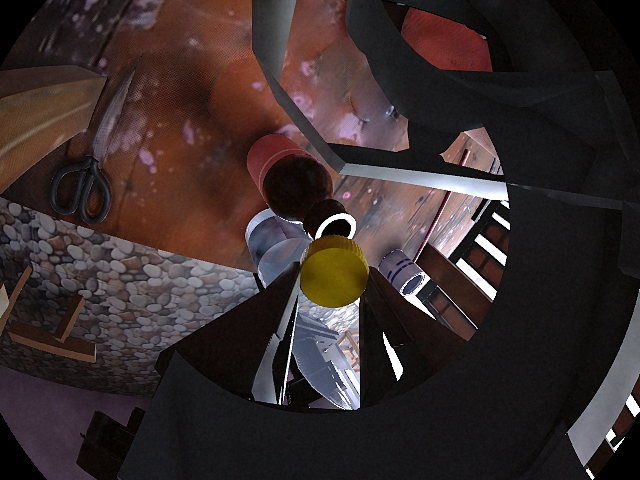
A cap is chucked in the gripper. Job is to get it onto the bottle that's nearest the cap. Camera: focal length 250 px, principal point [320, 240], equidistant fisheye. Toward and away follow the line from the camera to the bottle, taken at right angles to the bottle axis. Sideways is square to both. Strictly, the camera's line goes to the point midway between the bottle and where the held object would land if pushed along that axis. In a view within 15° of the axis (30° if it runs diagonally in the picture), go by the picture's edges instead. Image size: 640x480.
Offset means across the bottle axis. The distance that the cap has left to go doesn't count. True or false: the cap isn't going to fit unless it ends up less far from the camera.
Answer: False
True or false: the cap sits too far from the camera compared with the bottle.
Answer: False
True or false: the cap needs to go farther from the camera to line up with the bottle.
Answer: True
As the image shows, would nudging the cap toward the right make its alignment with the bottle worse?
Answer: No
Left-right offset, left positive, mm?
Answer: 11.3 mm
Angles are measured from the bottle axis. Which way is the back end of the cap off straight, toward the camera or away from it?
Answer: Toward the camera, by 31°.
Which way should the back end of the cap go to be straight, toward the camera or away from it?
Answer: Away from the camera, by 31°.
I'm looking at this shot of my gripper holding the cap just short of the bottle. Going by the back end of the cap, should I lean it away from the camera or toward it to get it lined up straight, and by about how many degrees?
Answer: Away from the camera, 31°
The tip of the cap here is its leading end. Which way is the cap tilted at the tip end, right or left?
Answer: Right
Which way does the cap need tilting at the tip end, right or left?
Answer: Left
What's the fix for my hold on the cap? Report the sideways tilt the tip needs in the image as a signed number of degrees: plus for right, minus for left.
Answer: -11°
